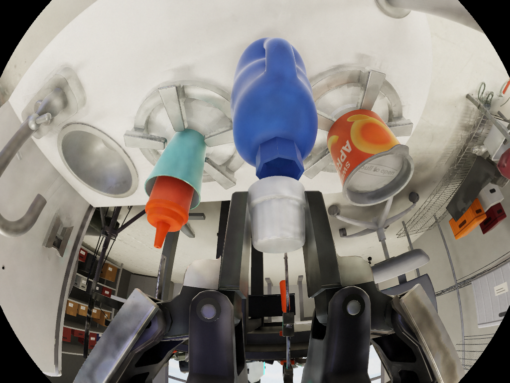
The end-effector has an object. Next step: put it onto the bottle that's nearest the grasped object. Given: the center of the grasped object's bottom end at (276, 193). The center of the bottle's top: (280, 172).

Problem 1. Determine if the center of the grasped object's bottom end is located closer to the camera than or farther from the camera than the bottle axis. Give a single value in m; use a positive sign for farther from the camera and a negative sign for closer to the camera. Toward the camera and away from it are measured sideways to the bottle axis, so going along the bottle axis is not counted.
0.0086
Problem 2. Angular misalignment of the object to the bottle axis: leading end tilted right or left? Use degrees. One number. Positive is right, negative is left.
1
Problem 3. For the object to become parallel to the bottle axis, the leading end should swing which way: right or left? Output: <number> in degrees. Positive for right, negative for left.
-1
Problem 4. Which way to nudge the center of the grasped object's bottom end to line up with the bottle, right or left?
Right
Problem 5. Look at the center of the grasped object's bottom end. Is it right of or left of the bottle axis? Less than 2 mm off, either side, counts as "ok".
Left
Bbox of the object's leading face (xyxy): [247, 174, 305, 208]
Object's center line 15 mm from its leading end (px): (277, 225)
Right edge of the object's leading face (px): (305, 191)
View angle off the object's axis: 56°
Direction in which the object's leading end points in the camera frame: [0.01, -0.82, 0.57]
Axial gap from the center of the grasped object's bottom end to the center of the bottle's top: 0.0036 m
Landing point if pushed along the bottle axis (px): (275, 186)
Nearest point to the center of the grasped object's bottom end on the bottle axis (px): (281, 179)
